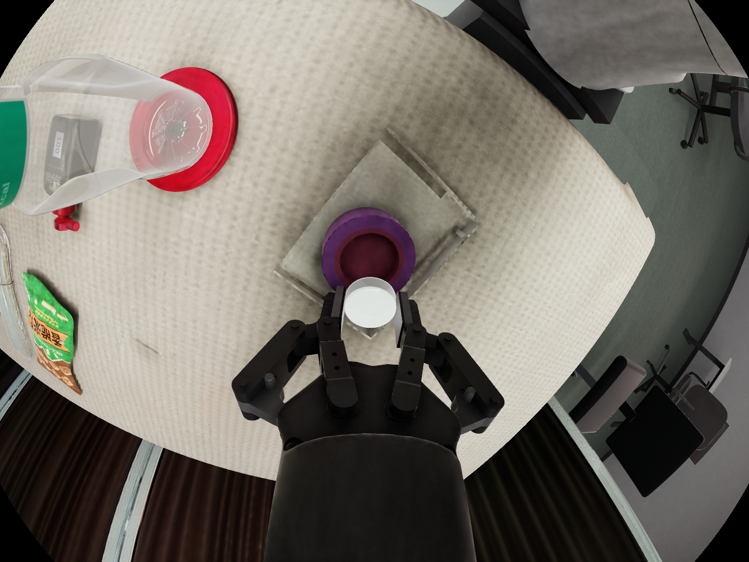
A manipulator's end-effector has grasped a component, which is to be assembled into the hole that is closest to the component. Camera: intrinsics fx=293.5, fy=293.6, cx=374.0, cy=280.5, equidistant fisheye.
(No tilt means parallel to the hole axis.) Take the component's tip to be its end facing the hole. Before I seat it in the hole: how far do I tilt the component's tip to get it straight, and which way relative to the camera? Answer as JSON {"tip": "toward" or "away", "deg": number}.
{"tip": "away", "deg": 4}
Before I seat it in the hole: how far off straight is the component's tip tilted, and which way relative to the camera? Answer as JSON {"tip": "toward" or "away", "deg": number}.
{"tip": "toward", "deg": 4}
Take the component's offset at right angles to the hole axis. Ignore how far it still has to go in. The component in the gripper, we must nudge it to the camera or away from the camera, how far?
To the camera, 26.2 mm.
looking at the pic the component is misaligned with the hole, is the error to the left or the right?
to the left
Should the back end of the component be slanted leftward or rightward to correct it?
It should be slanted rightward.
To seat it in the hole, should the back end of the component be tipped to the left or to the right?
right
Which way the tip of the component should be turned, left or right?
It should be turned to the left.
